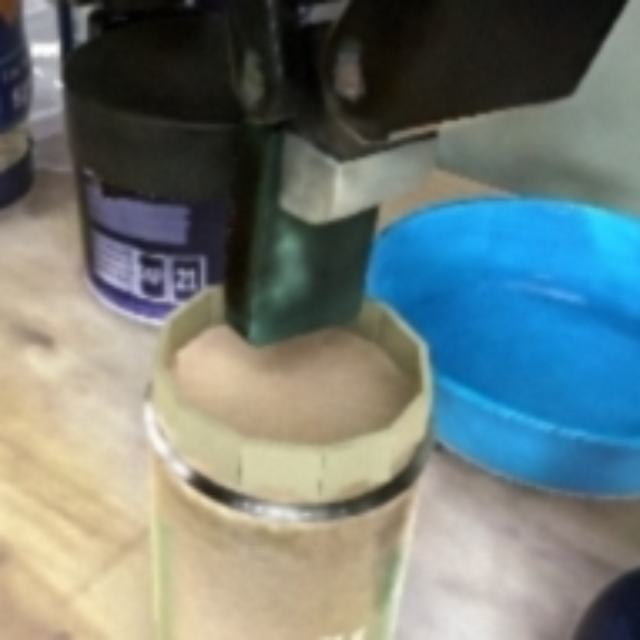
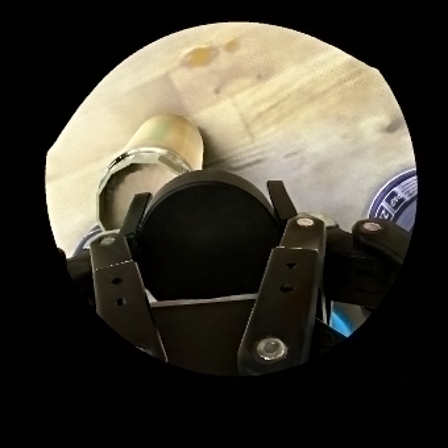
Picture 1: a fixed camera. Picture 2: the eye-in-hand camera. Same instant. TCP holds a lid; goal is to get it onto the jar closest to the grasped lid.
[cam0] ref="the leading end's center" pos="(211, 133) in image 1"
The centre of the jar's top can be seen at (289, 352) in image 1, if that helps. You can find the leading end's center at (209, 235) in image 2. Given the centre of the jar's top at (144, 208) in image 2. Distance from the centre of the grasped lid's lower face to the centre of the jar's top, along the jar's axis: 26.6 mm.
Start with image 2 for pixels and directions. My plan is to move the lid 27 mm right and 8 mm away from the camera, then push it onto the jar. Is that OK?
Not yet. That move goes the wrong way. Move the lid 27 mm left and 8 mm away from the camera. Then slide it straight on.
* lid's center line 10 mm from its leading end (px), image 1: (213, 78)
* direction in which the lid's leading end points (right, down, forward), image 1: [0.03, 0.85, 0.53]
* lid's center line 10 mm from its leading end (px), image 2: (209, 249)
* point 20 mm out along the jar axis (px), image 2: (136, 230)
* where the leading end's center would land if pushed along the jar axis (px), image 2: (210, 205)
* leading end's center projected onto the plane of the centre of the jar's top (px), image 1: (208, 263)
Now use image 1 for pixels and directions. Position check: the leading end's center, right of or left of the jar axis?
left
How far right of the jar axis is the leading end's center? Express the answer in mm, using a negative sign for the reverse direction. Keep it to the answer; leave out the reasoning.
-15
